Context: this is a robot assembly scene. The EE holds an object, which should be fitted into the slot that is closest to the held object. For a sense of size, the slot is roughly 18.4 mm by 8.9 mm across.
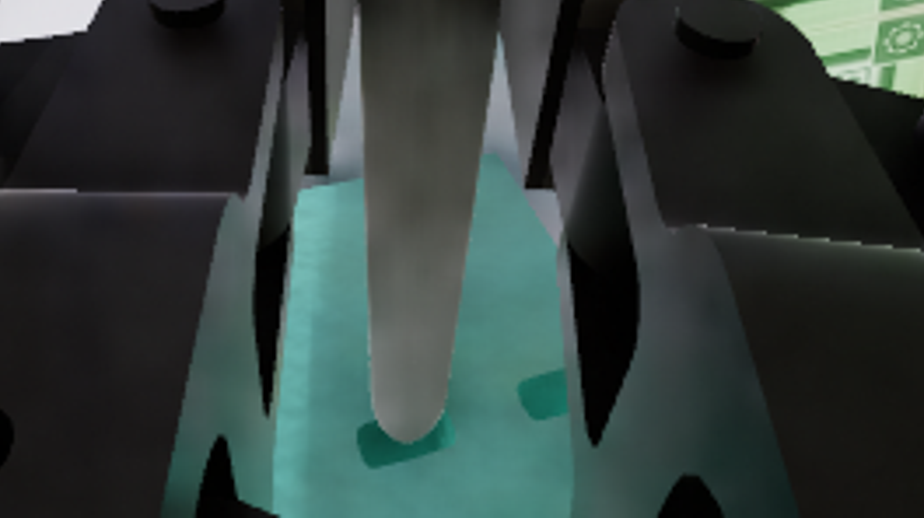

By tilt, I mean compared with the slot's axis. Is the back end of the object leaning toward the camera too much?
No
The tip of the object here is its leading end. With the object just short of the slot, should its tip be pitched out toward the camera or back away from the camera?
Back away from the camera
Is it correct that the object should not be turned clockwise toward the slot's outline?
Yes
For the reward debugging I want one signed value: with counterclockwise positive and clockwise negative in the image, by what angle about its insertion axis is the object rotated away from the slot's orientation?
-15°
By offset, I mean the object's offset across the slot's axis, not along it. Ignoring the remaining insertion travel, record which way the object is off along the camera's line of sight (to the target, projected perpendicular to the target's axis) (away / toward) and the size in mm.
Toward, 7.4 mm
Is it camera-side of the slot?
Yes.
